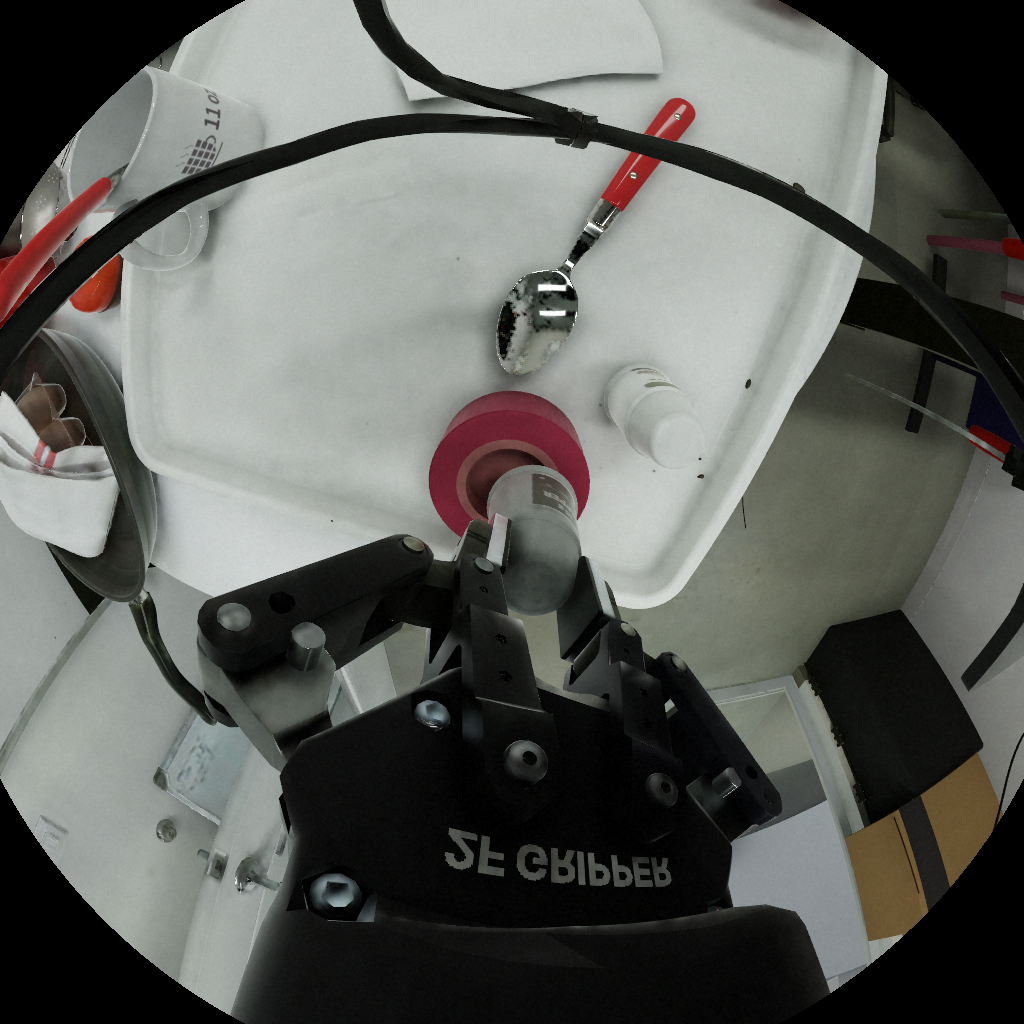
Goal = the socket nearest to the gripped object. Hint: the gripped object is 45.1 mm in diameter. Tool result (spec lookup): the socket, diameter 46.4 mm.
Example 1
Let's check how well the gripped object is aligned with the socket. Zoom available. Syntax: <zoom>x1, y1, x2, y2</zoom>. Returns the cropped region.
<zoom>400, 410, 690, 700</zoom>
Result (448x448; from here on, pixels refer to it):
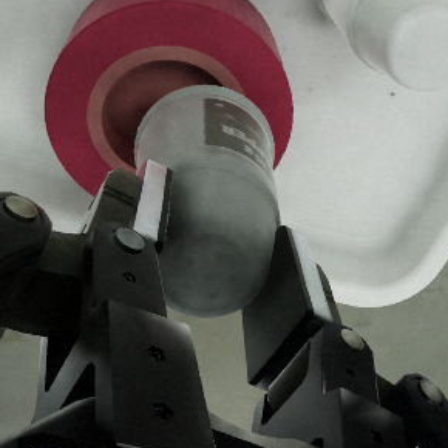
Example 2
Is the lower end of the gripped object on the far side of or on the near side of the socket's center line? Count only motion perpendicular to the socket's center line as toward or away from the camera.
Far side
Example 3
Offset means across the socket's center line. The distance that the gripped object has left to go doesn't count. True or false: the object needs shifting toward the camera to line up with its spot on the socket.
True
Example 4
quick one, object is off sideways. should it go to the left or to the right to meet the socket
to the left
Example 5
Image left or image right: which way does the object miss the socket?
Image right
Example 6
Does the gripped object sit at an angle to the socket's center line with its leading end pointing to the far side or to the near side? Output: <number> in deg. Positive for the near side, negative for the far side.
-10.0
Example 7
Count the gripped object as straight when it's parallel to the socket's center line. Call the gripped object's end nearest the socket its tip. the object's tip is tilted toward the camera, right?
no
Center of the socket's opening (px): [167, 121]
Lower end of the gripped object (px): [204, 151]
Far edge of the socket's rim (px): [167, 177]
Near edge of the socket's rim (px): [168, 59]
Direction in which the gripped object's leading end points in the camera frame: [0.04, -0.38, 0.93]
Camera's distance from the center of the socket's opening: 21.3 cm
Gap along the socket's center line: 17 mm
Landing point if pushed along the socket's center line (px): [203, 126]
